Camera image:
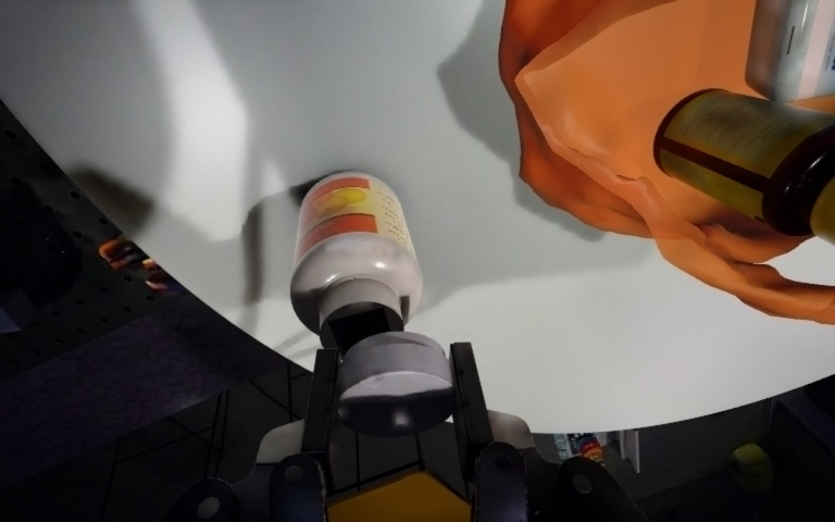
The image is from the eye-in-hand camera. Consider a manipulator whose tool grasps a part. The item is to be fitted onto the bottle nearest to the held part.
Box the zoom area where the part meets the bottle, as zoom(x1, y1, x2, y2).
zoom(270, 210, 490, 430)
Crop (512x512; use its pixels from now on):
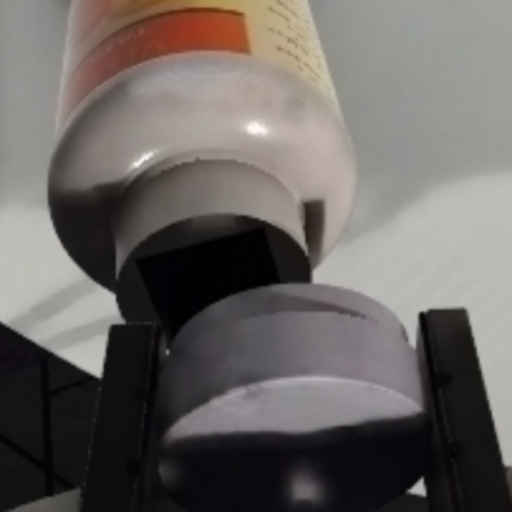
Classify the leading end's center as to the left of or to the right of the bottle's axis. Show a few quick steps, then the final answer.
Leading end at [289, 361], bottle at [215, 288]
Gap along the axis ≈ 17.3 mm
Pushed straight on, it lands at [276, 280]
Its miss has a component of 61.5 px right
Scale that way ≈ 6.14 px/mm
Offset = 61.5 / 6.14 = 10.0 mm
Answer: right
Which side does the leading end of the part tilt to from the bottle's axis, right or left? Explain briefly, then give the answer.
Leading end at [289, 361]
10 mm back along its center line: [294, 420]
If it were straight, that would be at [298, 415]
The difference has a component of 5.3 px left
At about 7.07 px/mm, that's 5.3 / 7.07 = 0.7 mm
Its back end leans asin(0.7 / 10) = 4° that way, so its leading end points right
Answer: right
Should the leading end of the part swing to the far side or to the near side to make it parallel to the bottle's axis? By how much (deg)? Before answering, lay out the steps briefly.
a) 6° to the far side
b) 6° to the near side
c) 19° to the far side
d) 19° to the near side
Leading end at [289, 361]
10 mm back along its center line: [294, 420]
If it were straight, that would be at [298, 415]
The difference has a component of 4.8 px to the far side
At about 4.5 px/mm, that's 4.8 / 4.5 = 1.1 mm
Its back end leans asin(1.1 / 10) = 6° that way, so its leading end points to the near side
Answer: a
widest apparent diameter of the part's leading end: 242 px
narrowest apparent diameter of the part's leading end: 142 px
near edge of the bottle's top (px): [204, 213]
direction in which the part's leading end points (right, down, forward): [-0.10, -0.66, 0.75]
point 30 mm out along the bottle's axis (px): [229, 443]
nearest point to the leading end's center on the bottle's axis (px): [223, 371]
